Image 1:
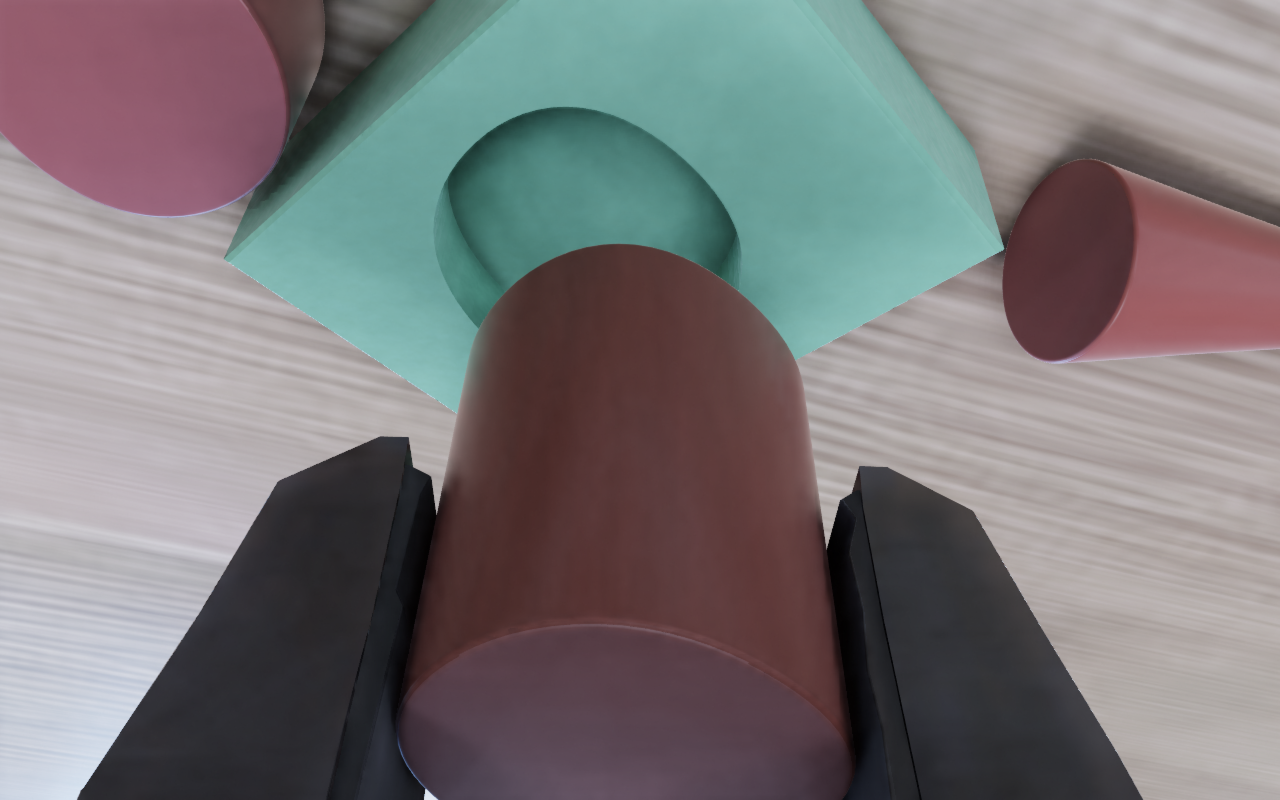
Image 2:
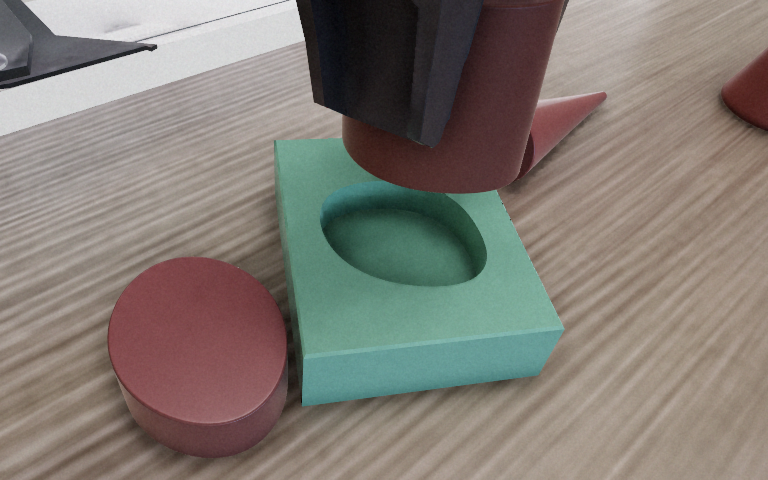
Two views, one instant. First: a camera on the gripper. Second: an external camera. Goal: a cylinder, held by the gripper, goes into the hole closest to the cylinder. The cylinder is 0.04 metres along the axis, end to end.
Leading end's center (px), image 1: [631, 398]
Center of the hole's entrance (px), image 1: [583, 264]
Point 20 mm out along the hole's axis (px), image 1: [570, 393]
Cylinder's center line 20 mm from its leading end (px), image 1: [622, 558]
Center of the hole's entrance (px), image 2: [402, 229]
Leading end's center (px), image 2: [427, 149]
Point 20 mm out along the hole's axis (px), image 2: [414, 166]
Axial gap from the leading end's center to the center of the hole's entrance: 20.6 mm
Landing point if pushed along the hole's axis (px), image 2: [414, 215]
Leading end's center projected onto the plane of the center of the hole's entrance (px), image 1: [639, 265]

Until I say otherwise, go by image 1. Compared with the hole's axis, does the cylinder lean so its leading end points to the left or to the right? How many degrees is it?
0.4° right

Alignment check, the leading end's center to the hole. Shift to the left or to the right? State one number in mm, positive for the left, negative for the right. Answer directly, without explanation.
6.4

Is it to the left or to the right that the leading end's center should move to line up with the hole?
Left

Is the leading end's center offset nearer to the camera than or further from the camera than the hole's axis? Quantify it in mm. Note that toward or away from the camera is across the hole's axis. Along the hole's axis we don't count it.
0.6 mm nearer

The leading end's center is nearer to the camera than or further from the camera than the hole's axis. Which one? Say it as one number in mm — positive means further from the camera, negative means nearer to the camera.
-0.6

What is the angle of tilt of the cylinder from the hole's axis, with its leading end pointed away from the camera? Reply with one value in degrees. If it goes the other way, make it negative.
3.3

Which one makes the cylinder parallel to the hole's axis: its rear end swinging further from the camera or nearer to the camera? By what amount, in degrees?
3.3° further
